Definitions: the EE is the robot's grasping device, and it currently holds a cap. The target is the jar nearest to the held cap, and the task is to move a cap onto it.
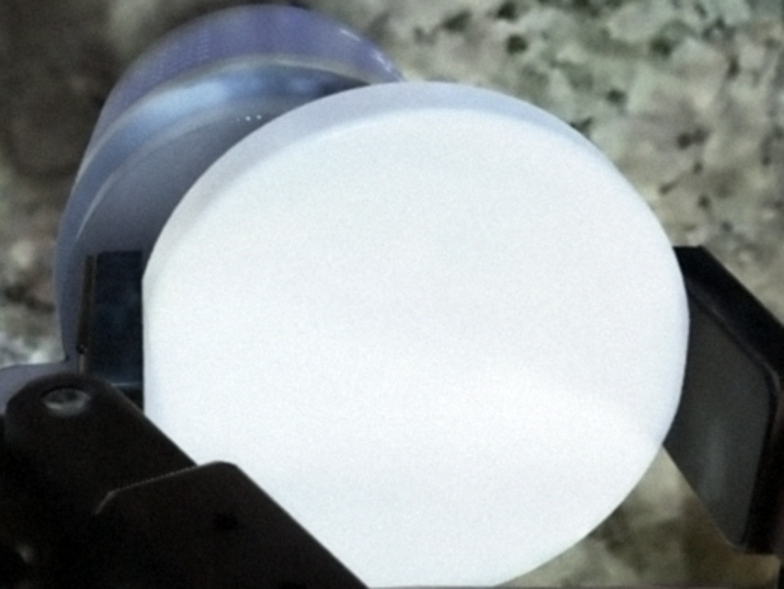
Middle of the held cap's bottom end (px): [394, 337]
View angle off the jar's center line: 23°
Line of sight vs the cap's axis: 27°
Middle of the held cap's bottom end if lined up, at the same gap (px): [278, 356]
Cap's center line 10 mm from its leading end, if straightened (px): [406, 370]
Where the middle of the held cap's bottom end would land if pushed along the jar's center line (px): [383, 307]
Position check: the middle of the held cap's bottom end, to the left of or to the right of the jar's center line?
Right
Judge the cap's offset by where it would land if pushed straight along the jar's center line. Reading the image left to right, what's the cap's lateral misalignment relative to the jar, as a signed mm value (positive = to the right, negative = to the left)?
+14.6 mm
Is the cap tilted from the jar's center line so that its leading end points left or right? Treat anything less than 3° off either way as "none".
none
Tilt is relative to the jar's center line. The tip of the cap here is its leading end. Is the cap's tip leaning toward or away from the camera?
It's leaning toward the camera.
